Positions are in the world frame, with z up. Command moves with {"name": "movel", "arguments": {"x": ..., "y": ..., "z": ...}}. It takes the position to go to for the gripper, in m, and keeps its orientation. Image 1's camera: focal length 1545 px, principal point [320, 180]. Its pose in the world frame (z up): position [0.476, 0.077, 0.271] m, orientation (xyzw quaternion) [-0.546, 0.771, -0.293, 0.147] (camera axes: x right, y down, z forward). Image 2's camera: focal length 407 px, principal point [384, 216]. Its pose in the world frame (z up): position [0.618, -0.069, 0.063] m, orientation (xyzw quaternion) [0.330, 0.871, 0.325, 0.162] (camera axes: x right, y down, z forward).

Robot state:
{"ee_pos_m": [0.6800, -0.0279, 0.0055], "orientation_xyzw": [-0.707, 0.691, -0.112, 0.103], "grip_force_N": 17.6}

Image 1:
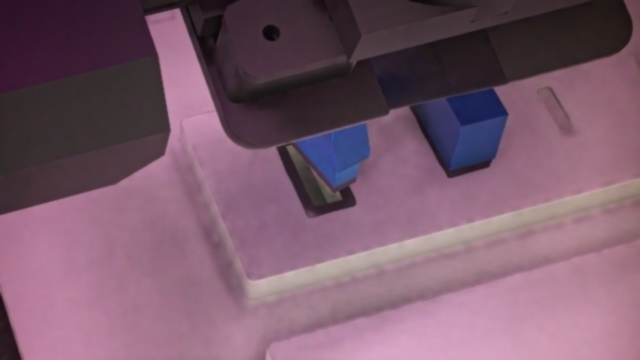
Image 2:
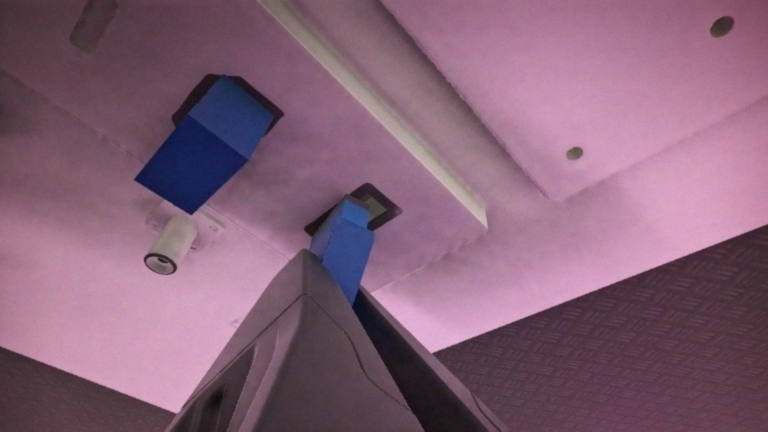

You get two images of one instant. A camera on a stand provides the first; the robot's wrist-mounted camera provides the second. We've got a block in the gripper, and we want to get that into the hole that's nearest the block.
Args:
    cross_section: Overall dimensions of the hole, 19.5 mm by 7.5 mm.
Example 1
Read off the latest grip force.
17.6 N
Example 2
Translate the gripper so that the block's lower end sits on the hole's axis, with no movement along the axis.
{"name": "movel", "arguments": {"x": 0.6787, "y": -0.0256, "z": 0.0055}}
